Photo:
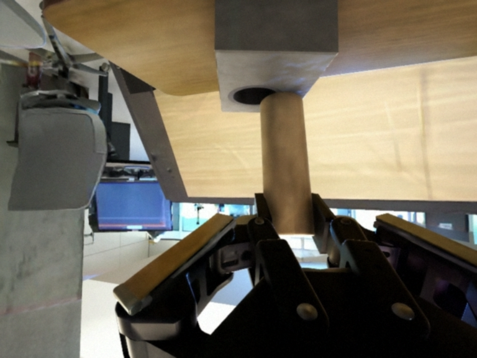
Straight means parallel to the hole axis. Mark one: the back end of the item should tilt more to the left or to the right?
left
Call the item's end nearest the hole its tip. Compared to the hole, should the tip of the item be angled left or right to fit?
Right.
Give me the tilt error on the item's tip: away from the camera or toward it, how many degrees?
Away from the camera, 13°
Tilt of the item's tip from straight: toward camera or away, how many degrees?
Away, 13°
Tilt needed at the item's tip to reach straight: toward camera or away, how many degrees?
Toward, 13°
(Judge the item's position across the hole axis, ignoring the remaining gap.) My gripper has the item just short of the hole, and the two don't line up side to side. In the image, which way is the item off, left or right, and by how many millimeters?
Right, 17.3 mm
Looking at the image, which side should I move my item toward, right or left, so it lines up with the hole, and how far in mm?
Left, 17.3 mm
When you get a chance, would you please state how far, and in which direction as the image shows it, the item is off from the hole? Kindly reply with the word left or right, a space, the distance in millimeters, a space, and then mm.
right 17.3 mm
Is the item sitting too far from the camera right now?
Yes
